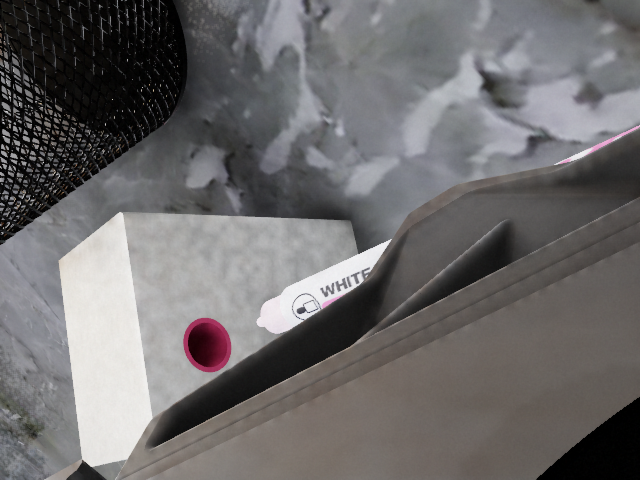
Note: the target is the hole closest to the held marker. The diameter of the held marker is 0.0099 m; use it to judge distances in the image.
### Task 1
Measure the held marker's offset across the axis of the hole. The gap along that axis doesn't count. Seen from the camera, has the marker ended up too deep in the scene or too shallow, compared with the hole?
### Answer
Too shallow
